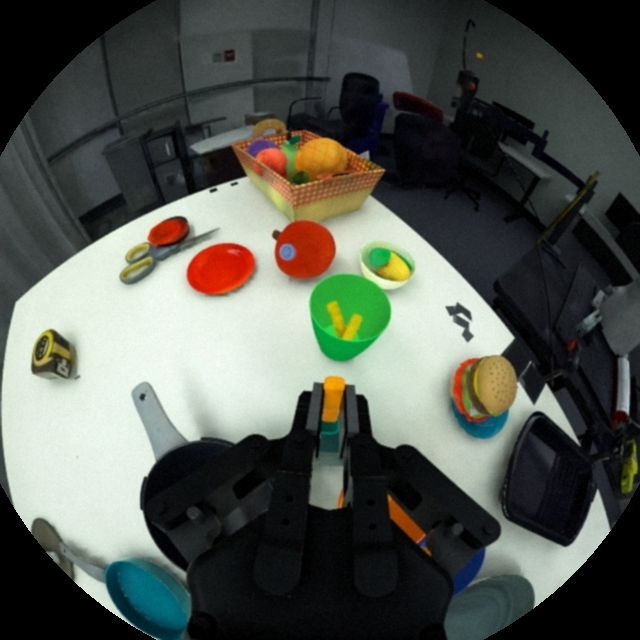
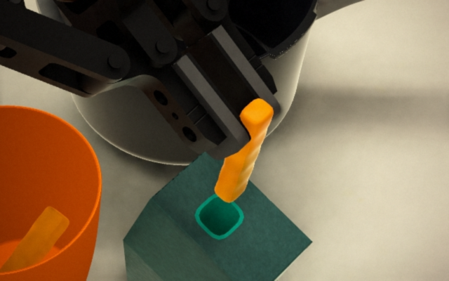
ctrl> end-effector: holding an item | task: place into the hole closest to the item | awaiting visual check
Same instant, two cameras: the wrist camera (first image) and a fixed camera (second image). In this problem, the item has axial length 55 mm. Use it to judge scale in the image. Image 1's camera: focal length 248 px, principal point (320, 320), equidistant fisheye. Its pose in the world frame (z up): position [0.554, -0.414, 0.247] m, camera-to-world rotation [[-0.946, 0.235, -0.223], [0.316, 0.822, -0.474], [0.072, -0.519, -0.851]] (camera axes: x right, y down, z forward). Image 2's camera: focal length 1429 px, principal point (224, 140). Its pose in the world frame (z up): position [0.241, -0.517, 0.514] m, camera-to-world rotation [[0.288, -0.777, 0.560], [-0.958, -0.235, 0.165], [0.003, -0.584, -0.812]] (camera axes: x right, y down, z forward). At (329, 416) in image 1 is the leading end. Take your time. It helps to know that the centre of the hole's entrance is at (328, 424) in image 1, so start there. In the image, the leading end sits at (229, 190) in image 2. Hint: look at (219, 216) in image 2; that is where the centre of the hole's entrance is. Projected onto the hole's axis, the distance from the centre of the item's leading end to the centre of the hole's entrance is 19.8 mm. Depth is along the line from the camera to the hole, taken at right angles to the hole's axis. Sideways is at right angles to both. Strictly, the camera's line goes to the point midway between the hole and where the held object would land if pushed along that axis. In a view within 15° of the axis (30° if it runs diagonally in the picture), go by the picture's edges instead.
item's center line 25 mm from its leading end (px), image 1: (331, 403)
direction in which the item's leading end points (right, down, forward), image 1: [-0.02, 0.66, 0.75]
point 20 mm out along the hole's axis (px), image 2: (237, 193)
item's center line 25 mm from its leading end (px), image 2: (241, 156)
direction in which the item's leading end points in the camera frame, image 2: [-0.18, 0.53, 0.83]
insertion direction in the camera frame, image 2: [-0.33, 0.47, 0.82]
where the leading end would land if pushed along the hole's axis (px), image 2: (212, 213)
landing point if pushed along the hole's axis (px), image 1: (329, 428)
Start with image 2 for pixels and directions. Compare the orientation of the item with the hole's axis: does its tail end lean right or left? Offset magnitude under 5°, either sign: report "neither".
left
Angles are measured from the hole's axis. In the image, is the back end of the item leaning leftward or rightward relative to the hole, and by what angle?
Leftward, 9°
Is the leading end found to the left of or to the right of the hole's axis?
left
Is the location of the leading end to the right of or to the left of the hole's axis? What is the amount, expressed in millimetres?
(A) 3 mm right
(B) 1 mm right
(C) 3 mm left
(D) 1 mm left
C
